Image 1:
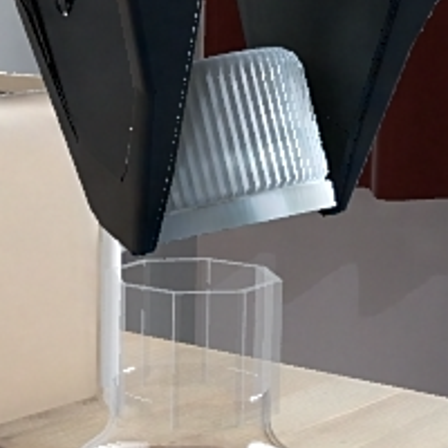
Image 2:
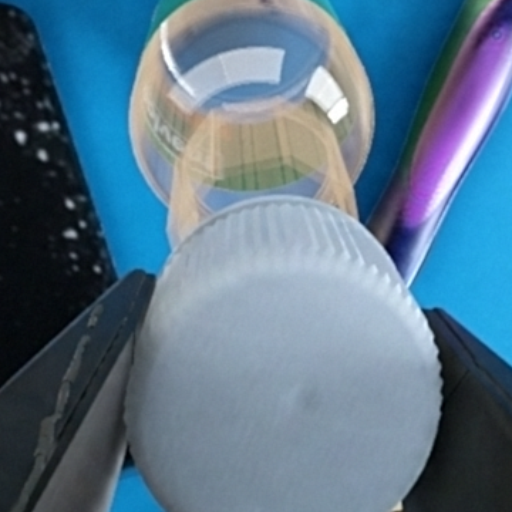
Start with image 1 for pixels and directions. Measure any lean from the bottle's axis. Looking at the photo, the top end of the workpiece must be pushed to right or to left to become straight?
right
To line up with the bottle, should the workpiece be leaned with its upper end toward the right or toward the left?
Its upper end should be leaned toward the right.
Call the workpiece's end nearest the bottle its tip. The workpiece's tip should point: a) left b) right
a
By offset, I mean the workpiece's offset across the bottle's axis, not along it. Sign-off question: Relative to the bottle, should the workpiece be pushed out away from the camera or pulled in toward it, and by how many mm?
Out away from the camera, 4 mm
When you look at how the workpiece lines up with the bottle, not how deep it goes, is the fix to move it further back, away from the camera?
Yes
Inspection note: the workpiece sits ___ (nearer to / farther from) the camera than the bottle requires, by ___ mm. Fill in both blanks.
Nearer to, 4 mm
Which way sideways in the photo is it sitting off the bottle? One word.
right
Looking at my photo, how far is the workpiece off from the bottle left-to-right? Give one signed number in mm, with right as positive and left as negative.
+5 mm
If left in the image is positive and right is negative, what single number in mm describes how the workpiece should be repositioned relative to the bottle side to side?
+5 mm
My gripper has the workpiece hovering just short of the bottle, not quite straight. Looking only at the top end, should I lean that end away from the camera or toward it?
Toward the camera.
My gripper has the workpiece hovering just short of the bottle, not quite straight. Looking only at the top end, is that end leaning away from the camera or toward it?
Away from the camera.
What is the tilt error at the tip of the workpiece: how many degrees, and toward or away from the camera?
11° toward the camera
